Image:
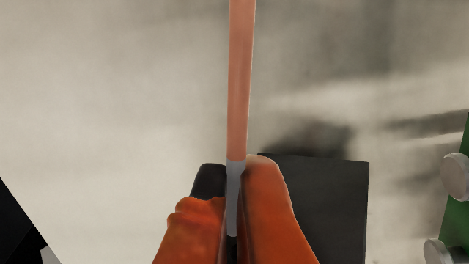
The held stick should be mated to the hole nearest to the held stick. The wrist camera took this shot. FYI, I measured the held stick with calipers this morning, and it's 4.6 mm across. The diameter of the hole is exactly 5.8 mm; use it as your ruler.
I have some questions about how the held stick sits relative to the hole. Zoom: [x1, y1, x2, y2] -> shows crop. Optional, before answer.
[160, 154, 270, 264]
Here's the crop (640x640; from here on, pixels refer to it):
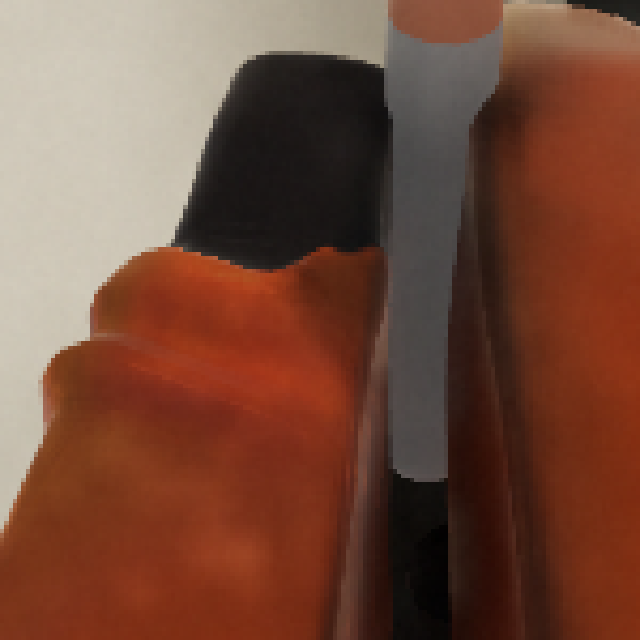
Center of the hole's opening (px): (464,568)
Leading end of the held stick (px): (426,459)
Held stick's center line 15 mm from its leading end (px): (436,211)
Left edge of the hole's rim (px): (405,585)
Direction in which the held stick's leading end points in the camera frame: [-0.03, 0.86, 0.51]
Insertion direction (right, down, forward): [0.17, 0.85, 0.50]
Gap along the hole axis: 8.0 mm
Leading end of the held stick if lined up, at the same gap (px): (436,456)
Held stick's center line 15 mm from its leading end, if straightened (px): (363,215)
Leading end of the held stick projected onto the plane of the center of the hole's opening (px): (455,571)
